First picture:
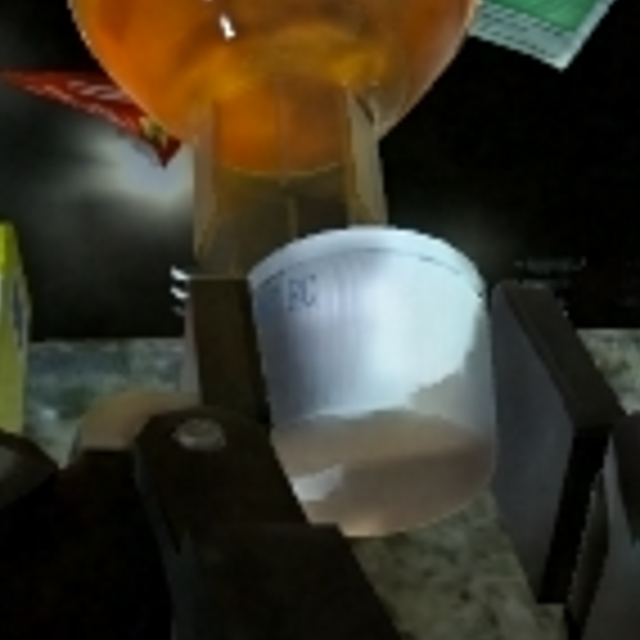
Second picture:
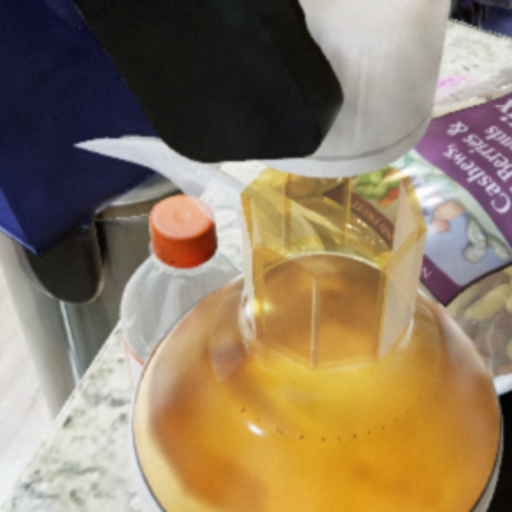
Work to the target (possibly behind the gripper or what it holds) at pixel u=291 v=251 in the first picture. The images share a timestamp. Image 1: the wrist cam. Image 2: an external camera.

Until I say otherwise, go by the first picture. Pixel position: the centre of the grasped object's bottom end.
(360, 307)
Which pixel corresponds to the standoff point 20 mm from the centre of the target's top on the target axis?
(301, 374)
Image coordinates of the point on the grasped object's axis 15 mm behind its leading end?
(366, 410)
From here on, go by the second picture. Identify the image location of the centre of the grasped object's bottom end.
(318, 89)
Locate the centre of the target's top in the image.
(334, 210)
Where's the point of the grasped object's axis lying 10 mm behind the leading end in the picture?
(322, 28)
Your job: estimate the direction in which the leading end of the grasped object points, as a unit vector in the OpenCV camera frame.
[-0.20, 0.54, 0.82]
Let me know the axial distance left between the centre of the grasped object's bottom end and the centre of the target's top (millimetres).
13.7
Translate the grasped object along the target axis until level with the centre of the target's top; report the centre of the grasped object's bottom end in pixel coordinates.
(315, 164)
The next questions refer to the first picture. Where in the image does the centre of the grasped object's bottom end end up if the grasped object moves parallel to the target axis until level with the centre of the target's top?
(350, 224)
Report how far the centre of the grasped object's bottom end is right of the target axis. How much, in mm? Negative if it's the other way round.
8.0
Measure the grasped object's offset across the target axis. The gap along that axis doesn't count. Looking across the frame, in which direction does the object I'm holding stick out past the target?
To the right.
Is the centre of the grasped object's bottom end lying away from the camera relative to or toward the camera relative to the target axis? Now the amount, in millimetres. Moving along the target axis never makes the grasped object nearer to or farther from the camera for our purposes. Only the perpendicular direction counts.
4.2 mm toward
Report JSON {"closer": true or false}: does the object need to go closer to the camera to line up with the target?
{"closer": false}
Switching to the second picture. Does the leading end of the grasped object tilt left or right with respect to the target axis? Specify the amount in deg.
1° left
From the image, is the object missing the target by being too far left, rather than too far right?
Yes
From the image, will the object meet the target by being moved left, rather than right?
No
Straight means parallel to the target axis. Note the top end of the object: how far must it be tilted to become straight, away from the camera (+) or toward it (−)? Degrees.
3°
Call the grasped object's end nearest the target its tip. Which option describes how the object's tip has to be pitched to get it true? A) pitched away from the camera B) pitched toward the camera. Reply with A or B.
B
